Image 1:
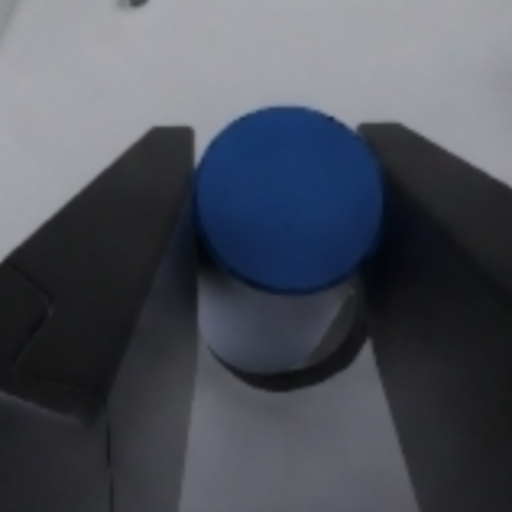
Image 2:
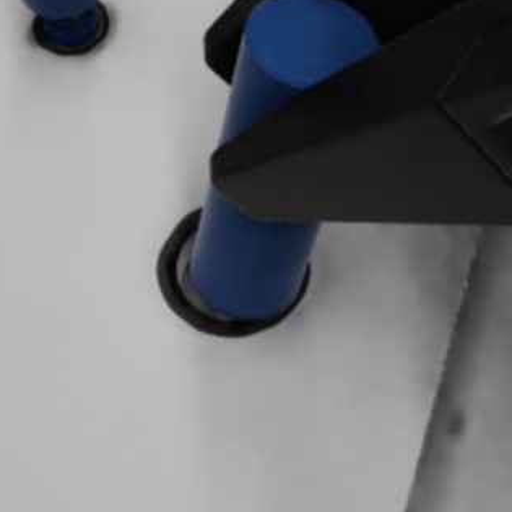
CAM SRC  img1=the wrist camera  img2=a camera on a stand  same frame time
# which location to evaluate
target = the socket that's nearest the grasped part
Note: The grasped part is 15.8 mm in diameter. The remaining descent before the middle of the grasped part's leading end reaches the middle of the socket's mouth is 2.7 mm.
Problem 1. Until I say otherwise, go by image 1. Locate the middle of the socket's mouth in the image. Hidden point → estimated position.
[285, 302]
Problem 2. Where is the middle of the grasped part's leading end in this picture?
[261, 306]
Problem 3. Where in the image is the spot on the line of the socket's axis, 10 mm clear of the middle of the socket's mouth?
[275, 270]
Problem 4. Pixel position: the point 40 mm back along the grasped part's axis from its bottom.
[282, 224]
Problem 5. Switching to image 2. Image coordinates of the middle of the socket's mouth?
[235, 266]
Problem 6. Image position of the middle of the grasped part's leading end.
[245, 275]
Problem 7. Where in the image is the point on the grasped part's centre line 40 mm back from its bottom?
[298, 91]
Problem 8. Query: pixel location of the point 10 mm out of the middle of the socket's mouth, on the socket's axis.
[233, 237]
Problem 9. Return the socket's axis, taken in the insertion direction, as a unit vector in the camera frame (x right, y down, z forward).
[-0.09, 0.48, 0.87]
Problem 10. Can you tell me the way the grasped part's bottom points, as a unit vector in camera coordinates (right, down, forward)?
[-0.25, 0.62, 0.74]
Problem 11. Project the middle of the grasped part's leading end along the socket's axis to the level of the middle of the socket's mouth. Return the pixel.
[245, 282]
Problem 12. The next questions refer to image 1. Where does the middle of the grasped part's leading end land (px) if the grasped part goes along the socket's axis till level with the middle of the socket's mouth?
[264, 314]
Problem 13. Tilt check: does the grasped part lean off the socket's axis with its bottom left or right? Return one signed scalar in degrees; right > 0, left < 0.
-7
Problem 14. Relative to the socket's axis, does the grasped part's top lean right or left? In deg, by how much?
right, 7°
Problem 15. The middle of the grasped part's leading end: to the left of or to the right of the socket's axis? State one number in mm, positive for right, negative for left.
-2.9
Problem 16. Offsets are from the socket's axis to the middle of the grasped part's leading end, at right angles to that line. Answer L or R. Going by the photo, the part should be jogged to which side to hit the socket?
R
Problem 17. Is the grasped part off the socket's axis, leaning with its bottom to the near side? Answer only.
no
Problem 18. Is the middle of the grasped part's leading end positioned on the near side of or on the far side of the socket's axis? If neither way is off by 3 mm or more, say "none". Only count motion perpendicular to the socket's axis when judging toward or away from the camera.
none
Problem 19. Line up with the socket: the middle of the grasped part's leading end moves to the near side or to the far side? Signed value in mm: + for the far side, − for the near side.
0.6
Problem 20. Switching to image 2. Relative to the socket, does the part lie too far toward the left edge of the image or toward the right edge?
It lies too far toward the right edge.
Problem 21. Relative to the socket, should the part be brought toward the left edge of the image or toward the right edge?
It should be brought toward the left edge.
